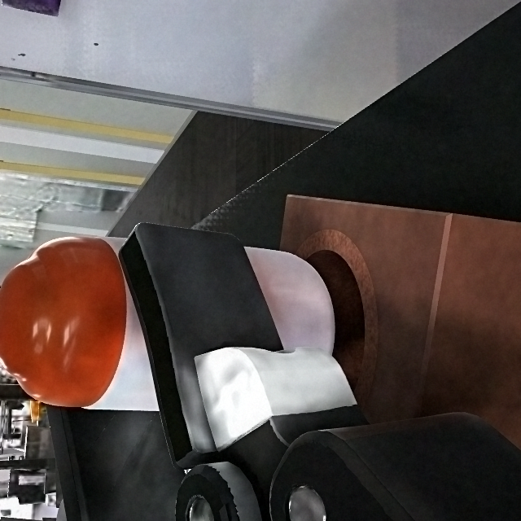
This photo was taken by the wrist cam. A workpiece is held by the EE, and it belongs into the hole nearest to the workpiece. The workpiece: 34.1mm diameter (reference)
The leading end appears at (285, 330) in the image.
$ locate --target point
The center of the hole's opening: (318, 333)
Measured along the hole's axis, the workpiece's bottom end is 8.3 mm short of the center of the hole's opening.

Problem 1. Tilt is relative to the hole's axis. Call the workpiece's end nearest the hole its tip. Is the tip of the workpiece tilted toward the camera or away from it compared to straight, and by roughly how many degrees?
Away from the camera, 17°

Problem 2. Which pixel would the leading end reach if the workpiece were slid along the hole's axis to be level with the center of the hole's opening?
(319, 331)

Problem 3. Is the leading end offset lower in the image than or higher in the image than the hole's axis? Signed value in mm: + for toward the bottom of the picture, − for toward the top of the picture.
-0.4

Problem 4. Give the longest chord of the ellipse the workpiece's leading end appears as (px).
147

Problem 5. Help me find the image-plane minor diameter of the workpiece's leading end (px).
99

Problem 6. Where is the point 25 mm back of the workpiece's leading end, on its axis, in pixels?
(190, 326)

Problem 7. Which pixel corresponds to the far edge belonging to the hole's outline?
(282, 332)

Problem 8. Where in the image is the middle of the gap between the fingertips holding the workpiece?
(130, 298)

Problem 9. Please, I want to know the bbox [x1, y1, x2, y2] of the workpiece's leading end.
[240, 258, 340, 405]

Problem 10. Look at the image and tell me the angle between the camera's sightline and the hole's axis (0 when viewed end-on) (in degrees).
62
